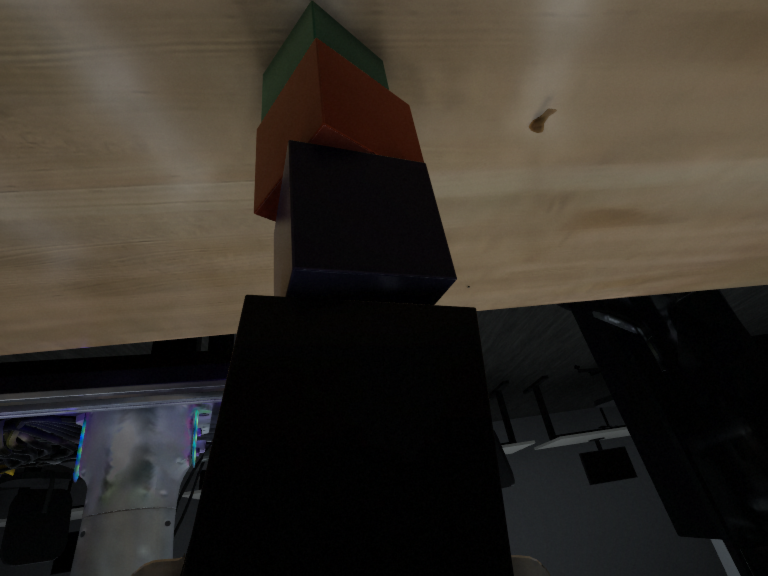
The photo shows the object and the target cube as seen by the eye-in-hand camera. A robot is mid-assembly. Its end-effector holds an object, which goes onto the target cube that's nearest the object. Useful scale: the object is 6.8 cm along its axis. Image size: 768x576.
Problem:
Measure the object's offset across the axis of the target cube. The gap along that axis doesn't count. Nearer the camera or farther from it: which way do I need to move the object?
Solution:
Nearer the camera.
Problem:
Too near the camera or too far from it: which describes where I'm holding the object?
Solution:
Too far from it.
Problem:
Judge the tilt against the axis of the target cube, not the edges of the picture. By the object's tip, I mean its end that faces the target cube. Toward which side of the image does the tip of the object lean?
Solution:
Right
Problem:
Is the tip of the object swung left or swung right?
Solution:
It's swung right.
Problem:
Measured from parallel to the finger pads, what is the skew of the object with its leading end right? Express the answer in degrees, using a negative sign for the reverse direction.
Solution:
0.0
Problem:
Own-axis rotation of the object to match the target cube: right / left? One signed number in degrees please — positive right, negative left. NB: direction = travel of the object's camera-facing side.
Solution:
11.7
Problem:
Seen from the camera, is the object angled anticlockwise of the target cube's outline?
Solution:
Yes
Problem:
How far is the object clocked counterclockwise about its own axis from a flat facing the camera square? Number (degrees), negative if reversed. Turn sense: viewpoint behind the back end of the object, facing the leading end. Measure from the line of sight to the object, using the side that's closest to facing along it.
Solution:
-2.7
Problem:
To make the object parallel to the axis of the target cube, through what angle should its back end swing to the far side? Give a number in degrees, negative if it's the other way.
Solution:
2.9
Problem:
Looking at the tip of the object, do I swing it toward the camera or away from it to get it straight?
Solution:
Toward
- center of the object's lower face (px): [357, 347]
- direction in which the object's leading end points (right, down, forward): [0.00, -0.84, 0.54]
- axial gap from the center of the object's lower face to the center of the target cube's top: 5.8 mm
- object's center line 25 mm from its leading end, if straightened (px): [365, 420]
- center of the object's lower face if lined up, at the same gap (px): [359, 331]
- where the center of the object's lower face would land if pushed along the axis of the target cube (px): [355, 332]
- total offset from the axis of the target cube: 14.3 mm
